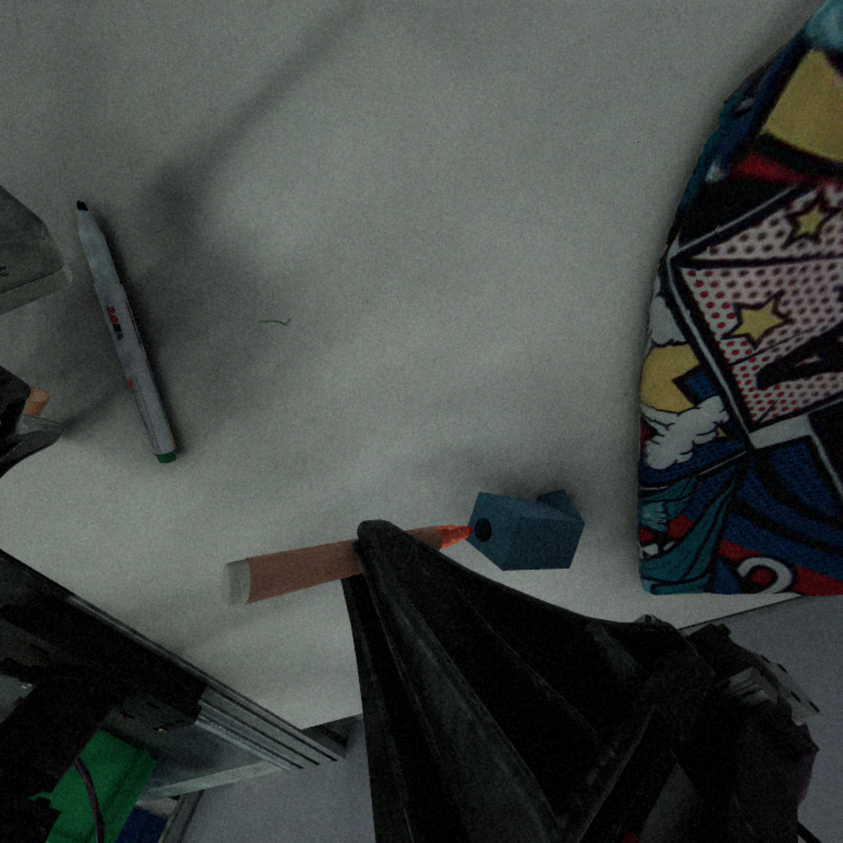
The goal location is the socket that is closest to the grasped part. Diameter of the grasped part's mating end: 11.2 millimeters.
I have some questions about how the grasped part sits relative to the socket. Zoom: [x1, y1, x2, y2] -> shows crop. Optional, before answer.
[410, 480, 520, 590]
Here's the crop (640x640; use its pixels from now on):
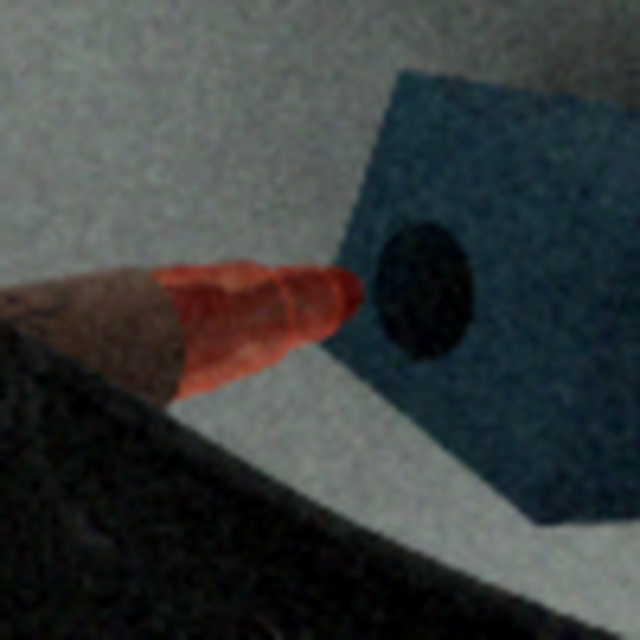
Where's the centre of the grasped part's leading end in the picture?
[359, 289]
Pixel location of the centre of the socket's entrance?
[422, 290]
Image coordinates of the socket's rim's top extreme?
[422, 220]
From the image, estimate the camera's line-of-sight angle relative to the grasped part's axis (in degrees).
40
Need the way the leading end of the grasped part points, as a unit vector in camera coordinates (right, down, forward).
[0.74, 0.10, 0.66]
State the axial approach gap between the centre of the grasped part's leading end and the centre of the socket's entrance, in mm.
7.9
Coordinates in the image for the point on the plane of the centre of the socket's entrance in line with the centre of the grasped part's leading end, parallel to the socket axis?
[423, 293]
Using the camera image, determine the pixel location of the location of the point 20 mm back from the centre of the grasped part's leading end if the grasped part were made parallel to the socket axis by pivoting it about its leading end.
[177, 276]
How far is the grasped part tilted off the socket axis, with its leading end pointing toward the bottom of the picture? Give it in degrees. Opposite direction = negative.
-10
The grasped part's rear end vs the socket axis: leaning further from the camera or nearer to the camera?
nearer
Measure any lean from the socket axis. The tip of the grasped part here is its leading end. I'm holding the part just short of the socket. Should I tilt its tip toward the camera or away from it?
Toward the camera.
